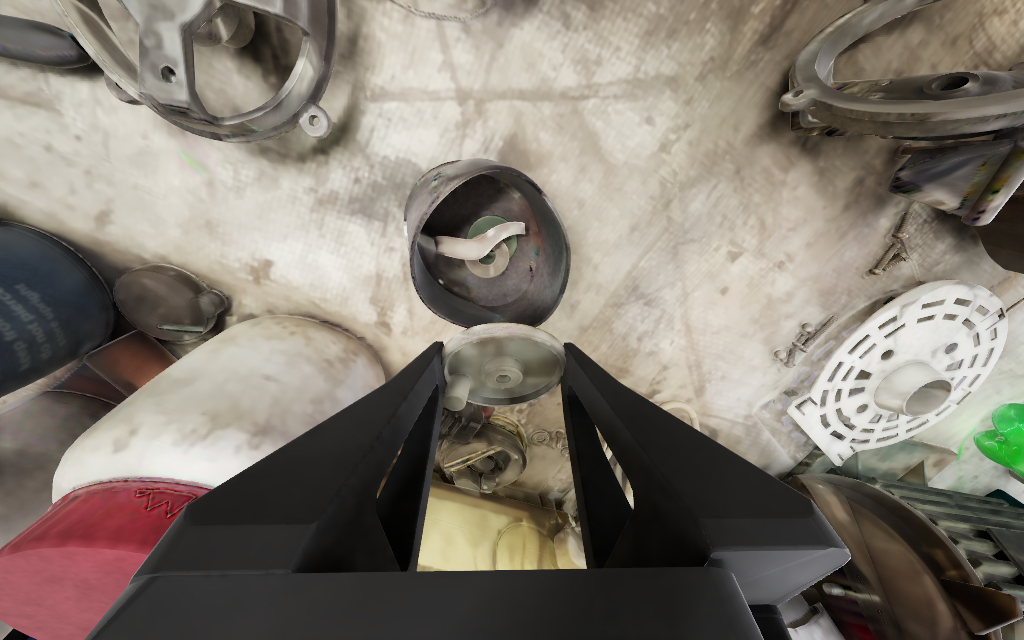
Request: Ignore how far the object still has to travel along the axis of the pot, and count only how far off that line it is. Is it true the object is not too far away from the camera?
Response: No
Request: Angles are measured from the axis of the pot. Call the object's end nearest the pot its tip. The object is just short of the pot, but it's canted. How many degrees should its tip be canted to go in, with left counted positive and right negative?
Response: +3°
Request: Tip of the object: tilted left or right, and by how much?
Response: Right by 3°
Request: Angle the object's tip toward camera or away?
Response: away
